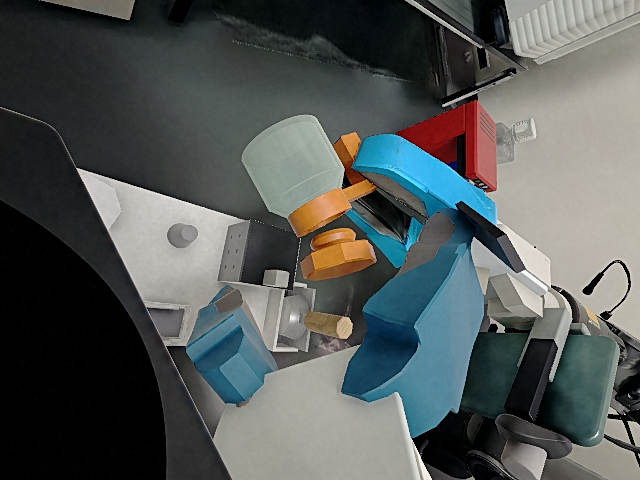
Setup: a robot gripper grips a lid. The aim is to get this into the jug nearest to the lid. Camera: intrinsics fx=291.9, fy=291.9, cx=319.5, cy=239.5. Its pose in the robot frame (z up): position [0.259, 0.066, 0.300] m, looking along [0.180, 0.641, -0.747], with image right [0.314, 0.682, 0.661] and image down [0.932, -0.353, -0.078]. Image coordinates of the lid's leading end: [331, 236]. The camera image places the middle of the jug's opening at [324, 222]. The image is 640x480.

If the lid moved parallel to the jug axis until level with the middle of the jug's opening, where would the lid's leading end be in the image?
[324, 223]
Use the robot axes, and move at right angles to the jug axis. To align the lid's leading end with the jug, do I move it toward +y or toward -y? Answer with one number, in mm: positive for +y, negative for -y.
0.1
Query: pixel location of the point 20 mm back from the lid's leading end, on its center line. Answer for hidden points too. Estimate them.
[339, 266]
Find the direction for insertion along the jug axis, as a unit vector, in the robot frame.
[-0.96, 0.00, -0.27]
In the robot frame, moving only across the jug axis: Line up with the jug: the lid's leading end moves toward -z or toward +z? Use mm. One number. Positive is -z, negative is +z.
-0.3
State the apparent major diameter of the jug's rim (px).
49 px
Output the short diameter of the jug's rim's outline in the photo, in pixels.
4 px
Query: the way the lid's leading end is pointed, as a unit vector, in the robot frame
[-0.89, 0.35, -0.30]
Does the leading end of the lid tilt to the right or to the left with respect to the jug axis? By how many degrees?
Right, 13 deg
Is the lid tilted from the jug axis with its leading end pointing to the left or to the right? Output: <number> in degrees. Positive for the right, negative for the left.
13
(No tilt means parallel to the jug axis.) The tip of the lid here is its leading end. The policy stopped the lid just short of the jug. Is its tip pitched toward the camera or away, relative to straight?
Its tip is pitched away from the camera.
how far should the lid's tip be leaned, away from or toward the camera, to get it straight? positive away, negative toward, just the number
-16°
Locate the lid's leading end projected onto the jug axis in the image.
[332, 236]
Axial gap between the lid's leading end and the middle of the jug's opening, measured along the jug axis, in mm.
10.1 mm
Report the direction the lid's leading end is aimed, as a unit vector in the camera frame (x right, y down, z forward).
[-0.24, -0.93, 0.28]
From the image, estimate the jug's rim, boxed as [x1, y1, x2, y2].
[303, 210, 346, 234]
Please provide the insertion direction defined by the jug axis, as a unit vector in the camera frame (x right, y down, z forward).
[-0.48, -0.88, 0.03]
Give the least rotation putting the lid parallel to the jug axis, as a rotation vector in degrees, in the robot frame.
[-5, 3, 20]
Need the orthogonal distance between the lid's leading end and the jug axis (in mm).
0.3 mm
